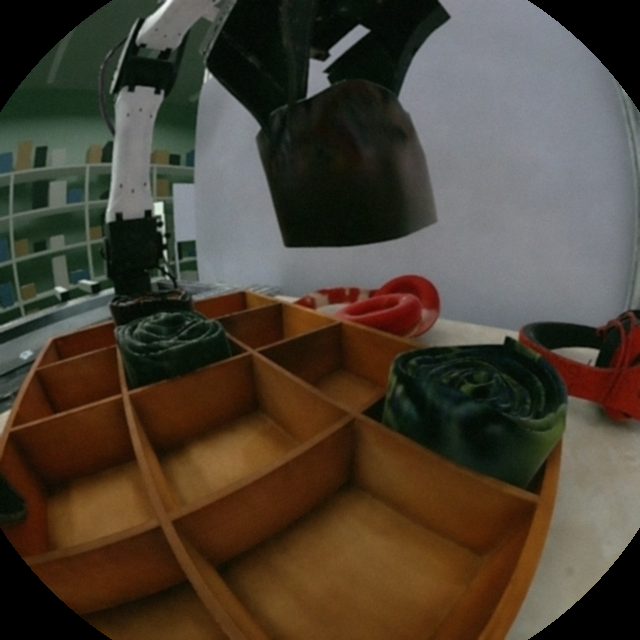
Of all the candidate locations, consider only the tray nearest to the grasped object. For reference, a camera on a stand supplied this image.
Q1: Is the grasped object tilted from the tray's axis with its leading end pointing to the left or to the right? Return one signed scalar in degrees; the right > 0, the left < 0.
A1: 10
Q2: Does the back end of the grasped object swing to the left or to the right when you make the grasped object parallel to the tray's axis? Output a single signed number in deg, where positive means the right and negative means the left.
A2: 10
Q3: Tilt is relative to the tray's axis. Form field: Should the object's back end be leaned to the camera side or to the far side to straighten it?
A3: The back end should be leaned 9° to the far side.
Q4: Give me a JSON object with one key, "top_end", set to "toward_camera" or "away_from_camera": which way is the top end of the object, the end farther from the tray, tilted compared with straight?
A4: {"top_end": "toward_camera"}
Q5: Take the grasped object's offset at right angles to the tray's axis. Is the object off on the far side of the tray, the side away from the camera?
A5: Yes
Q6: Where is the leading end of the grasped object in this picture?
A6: (360, 229)
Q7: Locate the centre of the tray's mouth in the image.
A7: (346, 352)
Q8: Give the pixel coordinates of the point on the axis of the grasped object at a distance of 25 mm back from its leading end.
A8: (352, 188)
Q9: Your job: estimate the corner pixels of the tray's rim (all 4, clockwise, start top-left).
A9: (255, 351), (342, 321), (432, 351), (353, 411)
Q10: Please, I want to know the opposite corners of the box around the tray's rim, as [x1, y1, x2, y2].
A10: [255, 321, 432, 411]
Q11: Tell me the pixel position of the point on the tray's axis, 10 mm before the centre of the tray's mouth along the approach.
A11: (346, 338)
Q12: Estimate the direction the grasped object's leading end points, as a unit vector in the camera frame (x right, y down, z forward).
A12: [0.20, 0.88, 0.44]
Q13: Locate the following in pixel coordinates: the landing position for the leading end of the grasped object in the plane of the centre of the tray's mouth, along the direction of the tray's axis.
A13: (356, 347)
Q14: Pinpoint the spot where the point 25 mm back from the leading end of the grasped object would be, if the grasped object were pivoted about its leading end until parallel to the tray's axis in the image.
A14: (360, 188)
